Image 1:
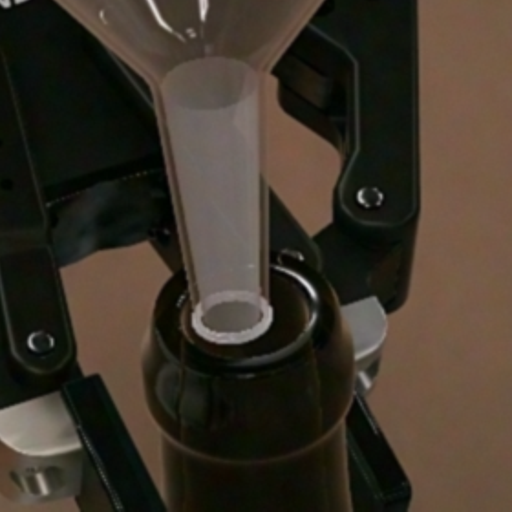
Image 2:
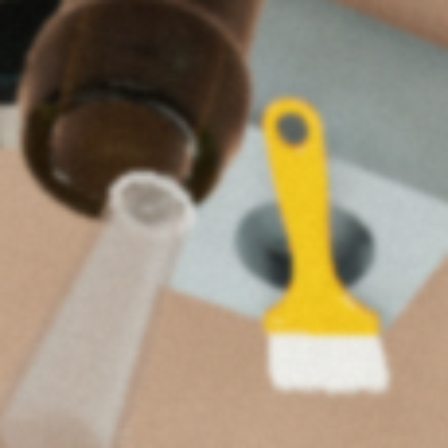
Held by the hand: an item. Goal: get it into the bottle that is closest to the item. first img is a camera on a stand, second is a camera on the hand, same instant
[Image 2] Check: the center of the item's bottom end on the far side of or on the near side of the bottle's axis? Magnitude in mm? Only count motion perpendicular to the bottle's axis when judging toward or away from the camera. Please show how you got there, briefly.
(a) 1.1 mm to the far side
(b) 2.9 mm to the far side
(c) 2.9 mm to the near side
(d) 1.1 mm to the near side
Image 2: leading end at (153, 201), bottle at (119, 157)
Image 1: leading end at (232, 321), bottle at (244, 310)
Let g be the gap along the axis, d the offset away from image 2's camera, and s the offset to the right in image 2
s ≈ 6.1 mm
In image 2 it looks 4.8 mm out along the axis: 0.71 g + 0.7 d - 0.01 s = 4.8
In image 1 it looks -1.9 mm across the axis (right is positive): -0.99 d + 0.16 s = -1.9
Solving: g = 4.0 mm, d = 2.9 mm
=> b
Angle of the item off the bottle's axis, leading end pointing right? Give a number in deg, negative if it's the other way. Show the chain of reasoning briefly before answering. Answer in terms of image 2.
Leading end at (153, 201)
30 mm back along its center line: (84, 363)
If it were straight, that would be at (114, 369)
The difference has a component of 30.9 px left
At about 7.85 px/mm, that's 30.9 / 7.85 = 3.9 mm
Its tail end leans asin(3.9 / 30) = 7° that way, so its leading end points right
=> +7
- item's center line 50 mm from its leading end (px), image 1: (205, 39)
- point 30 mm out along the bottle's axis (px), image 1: (237, 162)
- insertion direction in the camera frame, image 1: [0.04, 0.75, 0.66]
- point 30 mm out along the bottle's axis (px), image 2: (76, 321)
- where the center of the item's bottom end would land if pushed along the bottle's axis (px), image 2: (158, 181)
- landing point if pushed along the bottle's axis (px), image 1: (233, 340)
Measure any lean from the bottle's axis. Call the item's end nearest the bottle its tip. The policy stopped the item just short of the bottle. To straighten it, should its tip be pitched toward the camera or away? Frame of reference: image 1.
Its tip should be pitched away from the camera.
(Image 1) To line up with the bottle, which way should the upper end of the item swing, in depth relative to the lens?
Toward the lens
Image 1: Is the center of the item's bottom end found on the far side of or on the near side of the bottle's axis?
near side
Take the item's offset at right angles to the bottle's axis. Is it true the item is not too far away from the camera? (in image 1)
Yes
